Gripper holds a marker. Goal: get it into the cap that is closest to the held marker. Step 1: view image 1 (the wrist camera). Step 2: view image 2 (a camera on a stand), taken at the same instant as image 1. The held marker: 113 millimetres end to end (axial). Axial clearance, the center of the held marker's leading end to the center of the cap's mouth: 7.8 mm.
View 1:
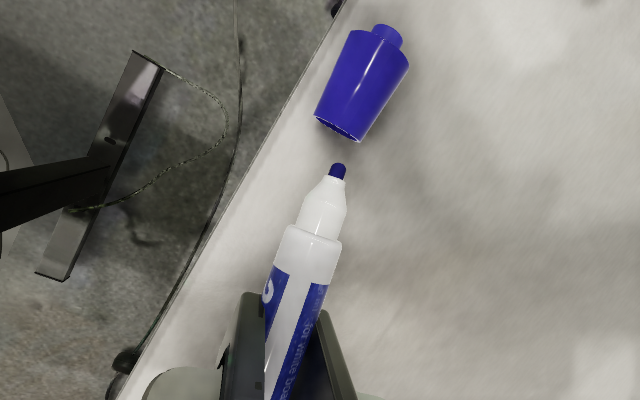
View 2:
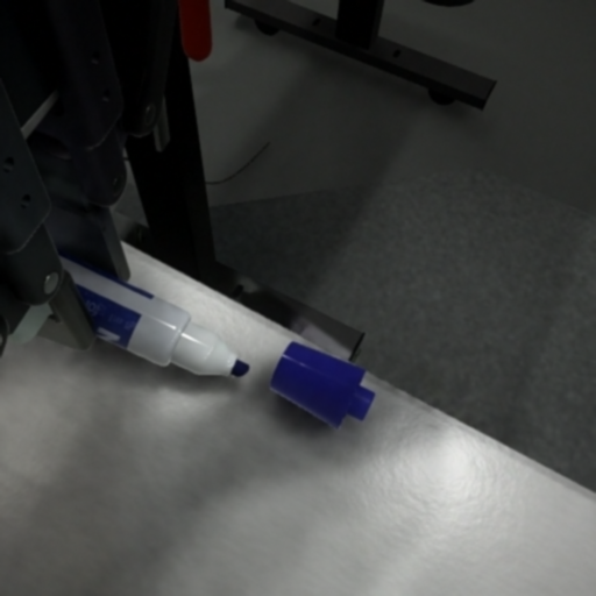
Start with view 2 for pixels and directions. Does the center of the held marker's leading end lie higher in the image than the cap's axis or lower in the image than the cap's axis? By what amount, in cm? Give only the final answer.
0.6 cm lower
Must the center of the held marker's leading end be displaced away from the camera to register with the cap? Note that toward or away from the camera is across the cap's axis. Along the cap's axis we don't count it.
yes
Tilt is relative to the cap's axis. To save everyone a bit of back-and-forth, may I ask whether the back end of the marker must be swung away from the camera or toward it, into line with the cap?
Away
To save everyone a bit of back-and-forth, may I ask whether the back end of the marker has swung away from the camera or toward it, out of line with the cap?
Toward
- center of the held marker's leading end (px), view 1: (340, 163)
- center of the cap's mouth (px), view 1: (336, 129)
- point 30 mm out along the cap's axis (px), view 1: (286, 219)
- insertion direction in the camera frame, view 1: [0.49, -0.86, -0.15]
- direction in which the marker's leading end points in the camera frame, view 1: [0.34, -0.94, 0.07]
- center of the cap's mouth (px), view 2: (281, 364)
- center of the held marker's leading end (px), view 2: (248, 371)
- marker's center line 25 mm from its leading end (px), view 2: (170, 334)
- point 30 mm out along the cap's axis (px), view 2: (193, 321)
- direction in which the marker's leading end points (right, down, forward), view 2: [0.89, 0.44, 0.10]
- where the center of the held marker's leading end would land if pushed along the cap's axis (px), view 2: (271, 383)
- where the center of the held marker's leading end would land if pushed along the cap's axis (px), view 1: (353, 140)
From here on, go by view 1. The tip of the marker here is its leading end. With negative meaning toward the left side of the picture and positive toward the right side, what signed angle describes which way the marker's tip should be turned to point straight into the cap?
+9°
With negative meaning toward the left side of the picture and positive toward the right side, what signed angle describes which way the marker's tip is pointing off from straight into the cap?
-9°
